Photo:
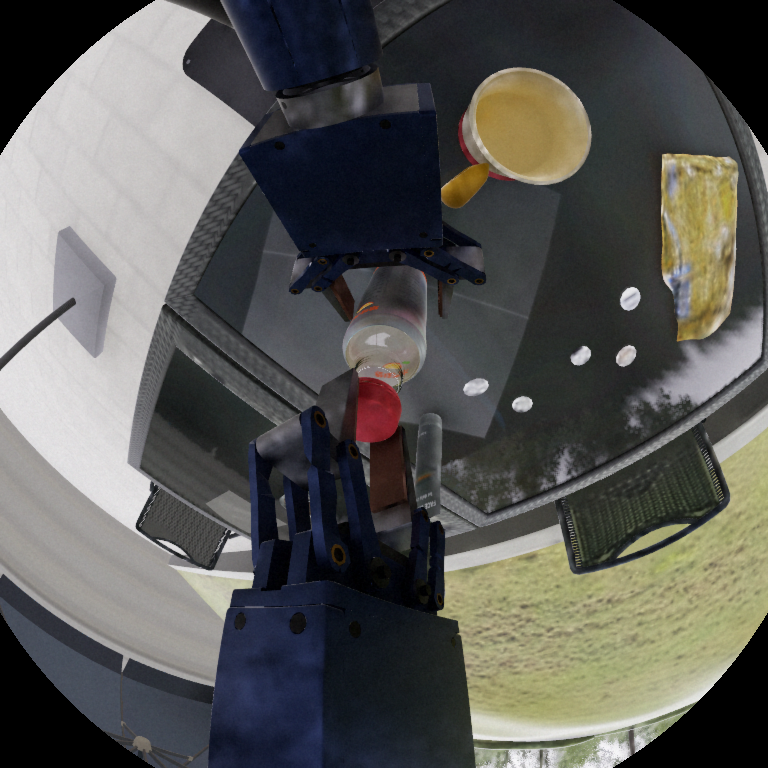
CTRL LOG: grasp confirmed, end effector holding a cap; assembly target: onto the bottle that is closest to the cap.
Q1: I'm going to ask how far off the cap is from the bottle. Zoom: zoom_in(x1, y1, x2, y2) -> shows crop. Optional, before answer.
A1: zoom_in(320, 360, 430, 470)
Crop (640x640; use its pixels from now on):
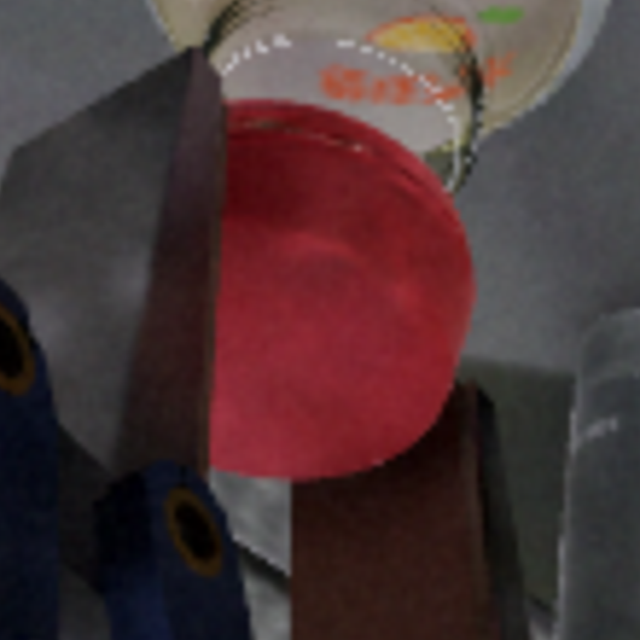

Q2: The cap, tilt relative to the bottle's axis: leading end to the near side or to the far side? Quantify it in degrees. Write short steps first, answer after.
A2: If it were straight, the cap would be seen about 44° from end-on
It's seen about 45° from end-on
Its back end leans 45 - 44 = 1° to the far side, so its leading end points to the near side
Answer: 1° to the near side

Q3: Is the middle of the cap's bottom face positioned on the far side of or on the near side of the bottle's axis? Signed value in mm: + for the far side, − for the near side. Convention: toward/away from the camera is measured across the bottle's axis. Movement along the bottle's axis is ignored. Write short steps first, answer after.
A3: Leading end at (285, 233), bottle at (327, 146)
Gap along the axis ≈ 11.5 mm
Pushed straight on, it lands at (302, 160)
Its miss has a component of 18.9 px to the far side
Scale that way ≈ 7.12 px/mm
Offset = 18.9 / 7.12 = 2.7 mm
Answer: +2.7

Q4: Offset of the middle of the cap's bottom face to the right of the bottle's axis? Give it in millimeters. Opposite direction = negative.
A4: -2.2
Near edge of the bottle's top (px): (353, 35)
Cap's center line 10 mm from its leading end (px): (269, 304)
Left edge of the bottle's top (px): (188, 114)
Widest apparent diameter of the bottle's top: 281 px
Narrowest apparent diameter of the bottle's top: 212 px
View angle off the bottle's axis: 41°
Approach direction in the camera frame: [0.12, -0.64, 0.76]
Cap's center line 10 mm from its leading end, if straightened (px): (269, 303)
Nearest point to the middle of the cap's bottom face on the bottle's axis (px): (310, 219)
